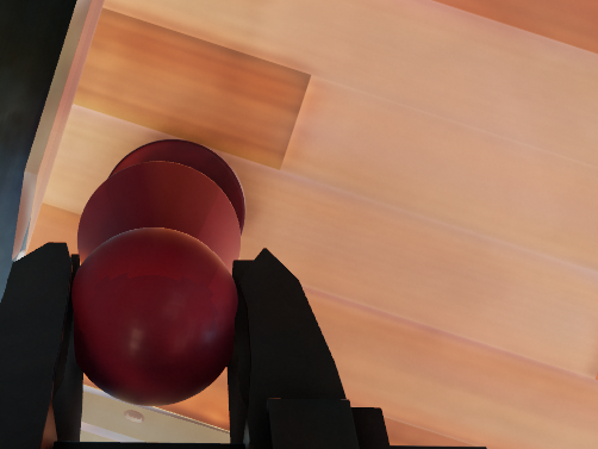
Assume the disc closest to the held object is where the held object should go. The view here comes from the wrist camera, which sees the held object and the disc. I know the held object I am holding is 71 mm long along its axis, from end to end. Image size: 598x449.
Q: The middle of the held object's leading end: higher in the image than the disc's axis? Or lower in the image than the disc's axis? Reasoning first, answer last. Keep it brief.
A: Leading end at (158, 240), disc at (172, 212)
Gap along the axis ≈ 28.2 mm
Pushed straight on, it lands at (159, 231)
Its miss has a component of 19.2 px down in the image
Scale that way ≈ 3.64 px/mm
Offset = 19.2 / 3.64 = 5.3 mm
=> lower
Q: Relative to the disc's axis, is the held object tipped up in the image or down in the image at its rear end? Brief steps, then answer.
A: Leading end at (158, 240)
50 mm back along its center line: (154, 307)
If it were straight, that would be at (156, 265)
The difference has a component of 42.5 px down in the image
At about 5.5 px/mm, that's 42.5 / 5.5 = 7.7 mm
Its rear end leans asin(7.7 / 50) = 9° that way, so its leading end points up in the image
=> down
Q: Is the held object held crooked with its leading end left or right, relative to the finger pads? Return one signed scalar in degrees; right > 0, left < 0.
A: 0
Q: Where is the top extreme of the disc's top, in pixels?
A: (172, 138)
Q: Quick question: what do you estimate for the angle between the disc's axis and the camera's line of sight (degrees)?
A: 3
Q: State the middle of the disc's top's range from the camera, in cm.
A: 22.6 cm
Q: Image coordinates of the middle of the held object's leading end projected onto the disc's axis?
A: (173, 218)
